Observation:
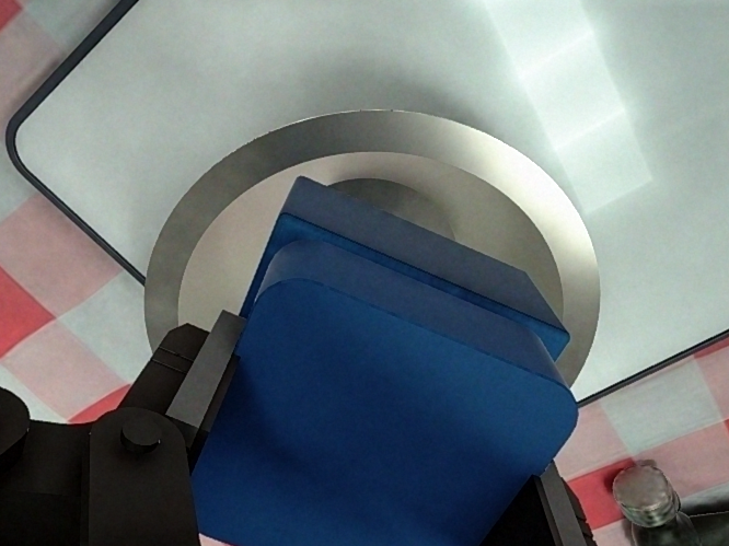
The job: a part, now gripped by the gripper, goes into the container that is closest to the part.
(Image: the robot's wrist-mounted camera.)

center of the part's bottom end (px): (363,328)
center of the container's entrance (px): (367,336)
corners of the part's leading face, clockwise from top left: (298,172), (529,272), (416,456), (215,377)
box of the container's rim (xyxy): [180, 152, 562, 466]
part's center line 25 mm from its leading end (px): (363,374)
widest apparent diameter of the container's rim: 383 px
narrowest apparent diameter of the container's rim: 312 px
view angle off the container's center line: 36°
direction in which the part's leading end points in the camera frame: [0.07, -0.41, 0.91]
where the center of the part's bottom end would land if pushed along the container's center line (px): (362,296)
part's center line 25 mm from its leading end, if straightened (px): (365,388)
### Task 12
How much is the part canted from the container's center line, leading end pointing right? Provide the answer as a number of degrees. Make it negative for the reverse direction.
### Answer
+1
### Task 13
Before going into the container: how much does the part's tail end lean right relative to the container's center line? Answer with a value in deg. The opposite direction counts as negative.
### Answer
-1
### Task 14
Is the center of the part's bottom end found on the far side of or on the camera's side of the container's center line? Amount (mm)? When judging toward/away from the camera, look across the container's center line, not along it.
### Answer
14.7 mm to the camera's side
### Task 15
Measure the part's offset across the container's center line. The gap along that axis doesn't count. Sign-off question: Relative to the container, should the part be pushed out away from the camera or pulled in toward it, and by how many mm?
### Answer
Out away from the camera, 14.7 mm
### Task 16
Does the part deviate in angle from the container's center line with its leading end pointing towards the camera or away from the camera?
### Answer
away
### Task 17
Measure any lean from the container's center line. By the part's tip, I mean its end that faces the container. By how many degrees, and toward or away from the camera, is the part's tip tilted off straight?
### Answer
10 degrees, away from the camera.
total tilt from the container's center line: 10°
